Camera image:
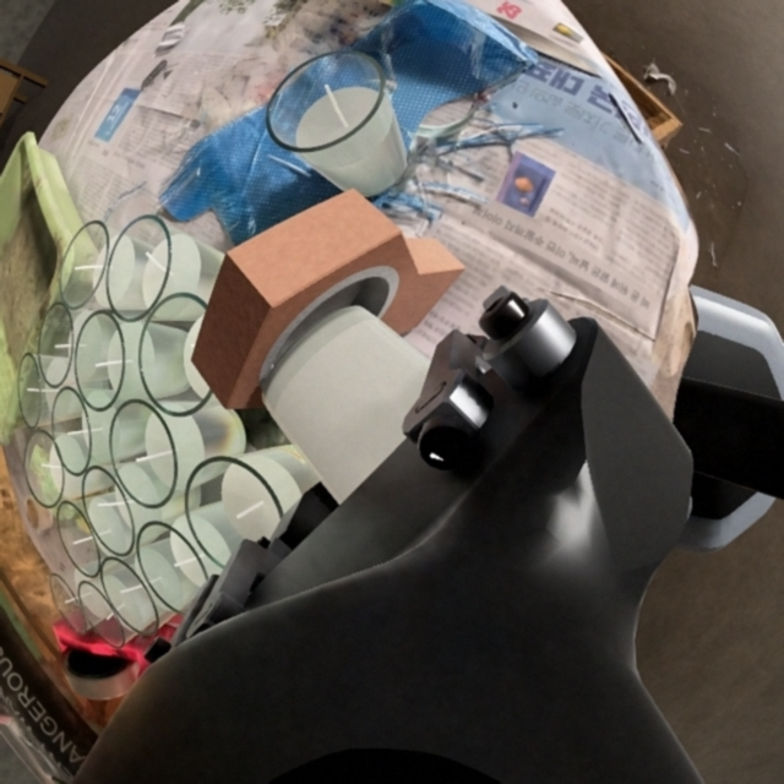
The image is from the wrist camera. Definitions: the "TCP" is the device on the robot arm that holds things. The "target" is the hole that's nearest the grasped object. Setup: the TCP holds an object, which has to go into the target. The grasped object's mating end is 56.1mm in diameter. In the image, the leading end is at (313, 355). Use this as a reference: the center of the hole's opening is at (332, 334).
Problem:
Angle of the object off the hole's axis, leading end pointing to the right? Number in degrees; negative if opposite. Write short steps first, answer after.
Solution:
Leading end at (313, 355)
30 mm back along its center line: (366, 410)
If it were straight, that would be at (363, 412)
The difference has a component of 3.1 px to the right
At about 2.69 px/mm, that's 3.1 / 2.69 = 1.2 mm
Its back end leans asin(1.2 / 30) = 2° that way, so its leading end points to the left
Answer: -2

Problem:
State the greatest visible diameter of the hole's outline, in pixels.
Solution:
152 px

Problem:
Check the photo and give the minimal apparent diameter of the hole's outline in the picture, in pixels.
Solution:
52 px

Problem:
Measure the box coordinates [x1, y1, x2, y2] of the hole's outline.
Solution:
[271, 276, 389, 385]

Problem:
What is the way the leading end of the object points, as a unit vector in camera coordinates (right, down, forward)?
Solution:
[-0.69, -0.71, 0.12]

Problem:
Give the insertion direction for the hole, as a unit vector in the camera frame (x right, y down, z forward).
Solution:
[-0.67, -0.73, 0.14]

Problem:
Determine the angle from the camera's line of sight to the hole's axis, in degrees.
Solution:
70 degrees

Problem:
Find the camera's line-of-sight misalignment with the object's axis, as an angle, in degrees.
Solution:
72 degrees

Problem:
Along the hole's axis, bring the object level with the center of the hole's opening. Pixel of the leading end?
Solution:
(309, 350)

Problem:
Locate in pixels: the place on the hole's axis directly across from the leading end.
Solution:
(336, 338)
